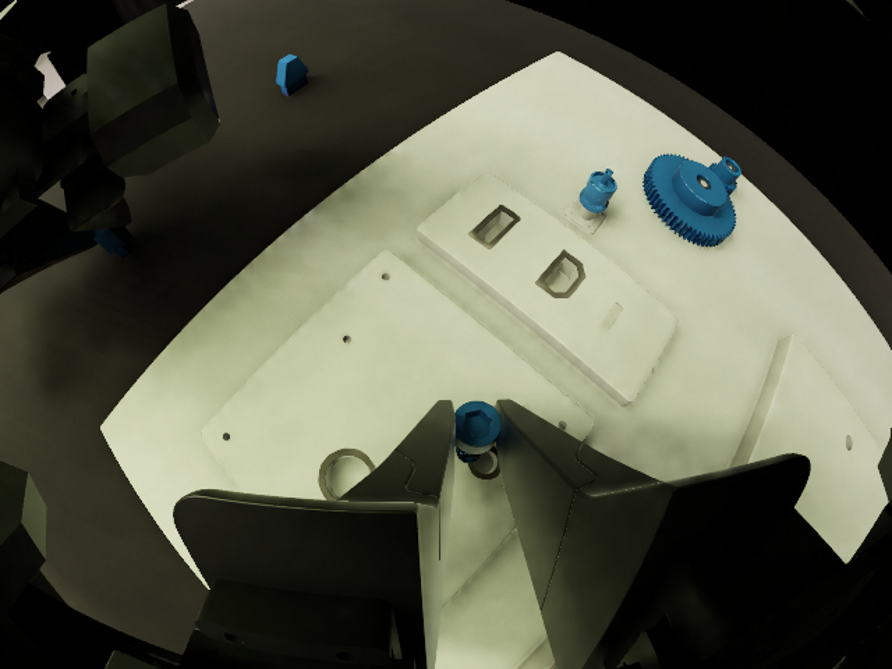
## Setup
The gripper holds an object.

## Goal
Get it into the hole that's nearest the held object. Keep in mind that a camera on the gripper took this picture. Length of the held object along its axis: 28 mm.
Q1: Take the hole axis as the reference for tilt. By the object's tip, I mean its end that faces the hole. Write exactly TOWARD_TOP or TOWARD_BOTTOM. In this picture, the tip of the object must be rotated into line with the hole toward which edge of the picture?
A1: TOWARD_TOP
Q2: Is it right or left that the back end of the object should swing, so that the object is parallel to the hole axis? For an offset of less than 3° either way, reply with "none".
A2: none
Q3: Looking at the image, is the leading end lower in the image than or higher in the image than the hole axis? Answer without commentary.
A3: higher
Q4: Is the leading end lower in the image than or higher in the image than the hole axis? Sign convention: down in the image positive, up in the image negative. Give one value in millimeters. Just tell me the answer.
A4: -3
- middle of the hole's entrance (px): (485, 461)
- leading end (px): (468, 451)
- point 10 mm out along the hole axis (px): (490, 460)
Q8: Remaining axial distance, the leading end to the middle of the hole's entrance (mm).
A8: Can't tell exactly when looking along the axis: about 5 to 20 mm. A look from the side would help.
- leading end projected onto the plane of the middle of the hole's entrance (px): (464, 453)
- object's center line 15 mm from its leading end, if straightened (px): (473, 447)
